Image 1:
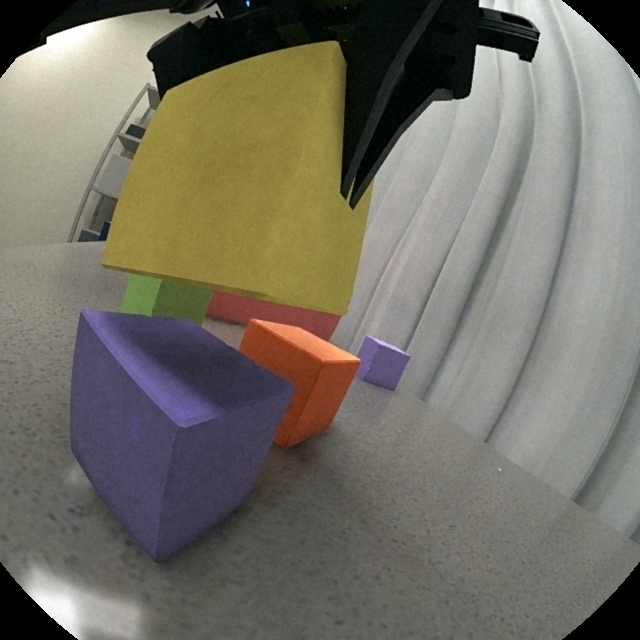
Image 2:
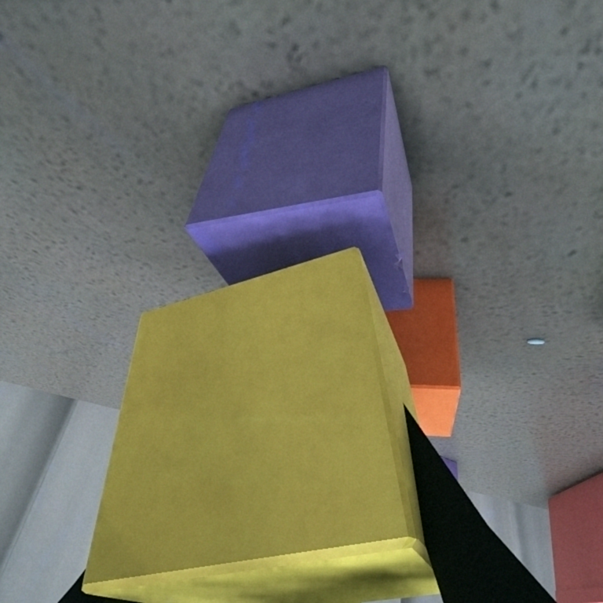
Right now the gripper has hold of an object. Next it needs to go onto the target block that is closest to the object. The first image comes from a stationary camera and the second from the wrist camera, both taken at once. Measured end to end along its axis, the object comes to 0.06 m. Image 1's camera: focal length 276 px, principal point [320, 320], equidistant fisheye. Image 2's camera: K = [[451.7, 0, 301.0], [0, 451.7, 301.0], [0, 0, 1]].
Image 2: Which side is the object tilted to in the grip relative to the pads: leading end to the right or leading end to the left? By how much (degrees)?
0 deg
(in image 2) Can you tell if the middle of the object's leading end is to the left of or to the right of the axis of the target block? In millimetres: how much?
2.2 mm left
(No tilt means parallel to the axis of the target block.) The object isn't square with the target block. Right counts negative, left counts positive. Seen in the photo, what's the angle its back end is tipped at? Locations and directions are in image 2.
-10°
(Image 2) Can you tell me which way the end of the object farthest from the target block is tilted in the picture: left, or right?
Right
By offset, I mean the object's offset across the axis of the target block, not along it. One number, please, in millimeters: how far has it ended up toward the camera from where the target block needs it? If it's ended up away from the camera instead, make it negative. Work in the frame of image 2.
-5.8 mm
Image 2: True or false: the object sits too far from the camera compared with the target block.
True
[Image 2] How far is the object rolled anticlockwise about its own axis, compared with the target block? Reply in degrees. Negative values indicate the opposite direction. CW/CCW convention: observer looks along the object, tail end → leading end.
1
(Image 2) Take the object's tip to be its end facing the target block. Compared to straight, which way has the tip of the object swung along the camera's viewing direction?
Away from the camera
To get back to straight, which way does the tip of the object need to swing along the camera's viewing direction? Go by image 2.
Toward the camera
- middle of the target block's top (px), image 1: [186, 350]
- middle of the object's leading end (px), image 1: [229, 292]
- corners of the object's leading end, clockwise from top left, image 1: [99, 267], [217, 289], [348, 316], [262, 299]
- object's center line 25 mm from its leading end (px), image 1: [249, 208]
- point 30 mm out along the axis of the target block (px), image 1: [221, 252]
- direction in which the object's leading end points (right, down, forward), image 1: [-0.20, 0.98, 0.03]
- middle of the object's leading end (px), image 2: [286, 339]
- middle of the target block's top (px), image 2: [305, 271]
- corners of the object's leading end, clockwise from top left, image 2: [139, 311], [357, 242], [405, 363], [239, 403]
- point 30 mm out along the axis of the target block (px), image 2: [290, 363]
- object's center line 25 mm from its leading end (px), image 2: [289, 424]
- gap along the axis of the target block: 20.3 mm
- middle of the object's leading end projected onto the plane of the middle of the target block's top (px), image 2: [296, 282]
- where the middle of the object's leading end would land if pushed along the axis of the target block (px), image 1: [206, 356]
